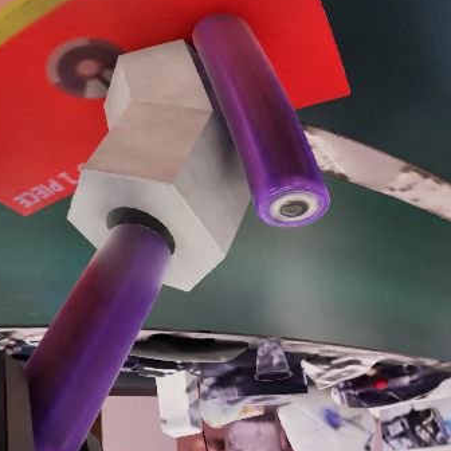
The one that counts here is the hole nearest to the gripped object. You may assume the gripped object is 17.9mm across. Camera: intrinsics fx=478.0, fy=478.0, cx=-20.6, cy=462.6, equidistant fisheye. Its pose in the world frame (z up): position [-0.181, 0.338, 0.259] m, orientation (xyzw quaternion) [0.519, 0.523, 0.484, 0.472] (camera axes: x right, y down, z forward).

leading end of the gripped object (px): (139, 249)
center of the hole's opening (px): (140, 234)
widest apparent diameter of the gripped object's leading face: 71 px
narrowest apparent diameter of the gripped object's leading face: 48 px
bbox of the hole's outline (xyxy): [105, 207, 175, 260]
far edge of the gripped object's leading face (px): (127, 269)
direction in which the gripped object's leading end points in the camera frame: [0.50, -0.83, 0.24]
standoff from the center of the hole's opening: 3.1 mm
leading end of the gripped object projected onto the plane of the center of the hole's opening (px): (144, 241)
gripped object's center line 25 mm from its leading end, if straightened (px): (96, 324)
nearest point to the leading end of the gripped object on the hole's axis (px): (135, 242)
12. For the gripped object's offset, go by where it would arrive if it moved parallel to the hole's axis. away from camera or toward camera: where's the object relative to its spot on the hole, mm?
away from camera, 1.8 mm
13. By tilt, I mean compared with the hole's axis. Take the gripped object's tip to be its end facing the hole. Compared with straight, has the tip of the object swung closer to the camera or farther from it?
farther
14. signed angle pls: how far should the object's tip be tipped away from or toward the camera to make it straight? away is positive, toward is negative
-12°
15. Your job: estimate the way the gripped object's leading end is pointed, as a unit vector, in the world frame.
[0.16, 0.51, -0.84]
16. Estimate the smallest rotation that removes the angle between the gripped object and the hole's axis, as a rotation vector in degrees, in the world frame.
[0, 10, 6]
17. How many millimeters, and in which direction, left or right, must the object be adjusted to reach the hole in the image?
1.7 mm, left
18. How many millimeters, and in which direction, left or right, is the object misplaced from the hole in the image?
1.7 mm, right
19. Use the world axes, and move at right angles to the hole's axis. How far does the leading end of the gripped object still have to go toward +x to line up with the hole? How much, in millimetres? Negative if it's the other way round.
-1.7
